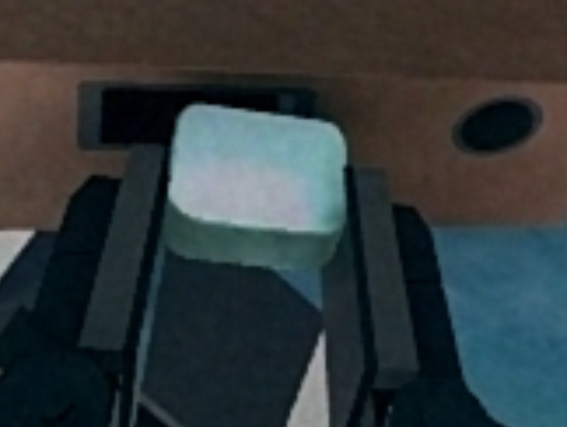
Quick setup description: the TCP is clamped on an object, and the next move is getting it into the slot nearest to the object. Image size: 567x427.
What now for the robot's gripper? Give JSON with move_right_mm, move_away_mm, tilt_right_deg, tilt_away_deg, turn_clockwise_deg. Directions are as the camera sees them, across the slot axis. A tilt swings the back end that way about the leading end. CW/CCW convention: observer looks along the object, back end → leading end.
{"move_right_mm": -9.8, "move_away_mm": -0.5, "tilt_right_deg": 7, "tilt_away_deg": 5, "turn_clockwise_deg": -1}
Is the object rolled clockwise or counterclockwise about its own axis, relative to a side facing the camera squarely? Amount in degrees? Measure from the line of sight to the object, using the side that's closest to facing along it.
Clockwise, 6.9°
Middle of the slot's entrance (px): (197, 119)
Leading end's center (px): (259, 133)
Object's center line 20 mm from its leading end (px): (252, 235)
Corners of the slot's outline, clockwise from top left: (101, 87), (297, 94), (283, 147), (99, 144)
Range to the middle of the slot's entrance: 13.6 cm
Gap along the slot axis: 3.5 mm
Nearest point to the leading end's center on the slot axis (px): (198, 136)
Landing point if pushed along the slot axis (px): (257, 116)
